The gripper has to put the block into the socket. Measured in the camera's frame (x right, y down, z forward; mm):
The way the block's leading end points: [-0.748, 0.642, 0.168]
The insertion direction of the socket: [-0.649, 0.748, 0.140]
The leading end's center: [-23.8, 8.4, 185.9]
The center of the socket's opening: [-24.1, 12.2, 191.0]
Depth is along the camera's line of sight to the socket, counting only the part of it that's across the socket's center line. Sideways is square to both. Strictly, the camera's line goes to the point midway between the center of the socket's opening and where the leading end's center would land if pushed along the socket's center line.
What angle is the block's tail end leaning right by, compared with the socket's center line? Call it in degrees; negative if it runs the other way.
8.1
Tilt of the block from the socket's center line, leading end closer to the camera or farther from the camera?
Farther
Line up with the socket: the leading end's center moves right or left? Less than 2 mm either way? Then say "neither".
Right
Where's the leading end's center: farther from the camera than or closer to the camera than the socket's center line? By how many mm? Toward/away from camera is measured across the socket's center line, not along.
Closer, 4.5 mm
